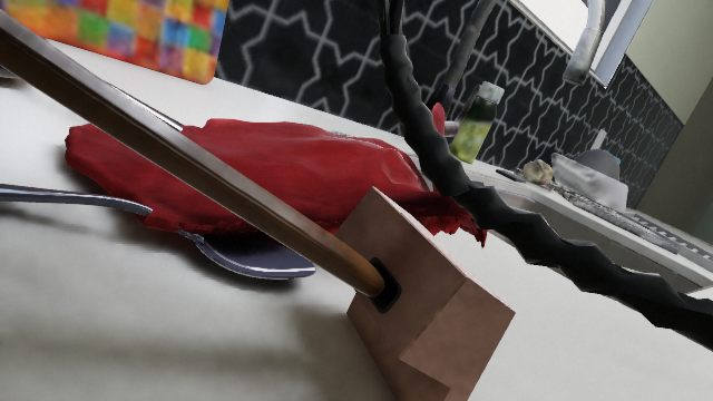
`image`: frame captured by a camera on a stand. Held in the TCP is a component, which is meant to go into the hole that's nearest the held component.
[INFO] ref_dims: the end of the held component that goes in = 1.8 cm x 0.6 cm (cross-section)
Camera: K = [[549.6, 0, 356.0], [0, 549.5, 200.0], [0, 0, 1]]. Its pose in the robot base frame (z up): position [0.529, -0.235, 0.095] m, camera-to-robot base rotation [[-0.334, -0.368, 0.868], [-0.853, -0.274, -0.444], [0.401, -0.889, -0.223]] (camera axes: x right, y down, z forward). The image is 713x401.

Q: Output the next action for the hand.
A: Tilt the component's tail end 5° further from the camera, pivoting on its leading end. Roll it 5° anticlockwise, as seen from its tail end. Then guide it straight in.

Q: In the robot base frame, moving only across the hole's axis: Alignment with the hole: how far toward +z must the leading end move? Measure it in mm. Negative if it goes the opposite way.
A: 0

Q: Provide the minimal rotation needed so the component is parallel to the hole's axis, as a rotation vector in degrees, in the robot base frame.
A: [-2, 1, -4]

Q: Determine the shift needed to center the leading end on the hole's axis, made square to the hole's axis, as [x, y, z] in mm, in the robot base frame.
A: [0.1, -0.1, 0.2]

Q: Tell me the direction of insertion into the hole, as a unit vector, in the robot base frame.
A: [0.00, -0.96, -0.28]
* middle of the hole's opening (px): (378, 283)
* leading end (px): (378, 284)
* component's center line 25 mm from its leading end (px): (324, 248)
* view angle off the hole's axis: 54°
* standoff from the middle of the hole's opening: 0 mm
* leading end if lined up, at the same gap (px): (378, 283)
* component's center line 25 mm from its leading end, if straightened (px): (320, 247)
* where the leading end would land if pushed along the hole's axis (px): (378, 284)
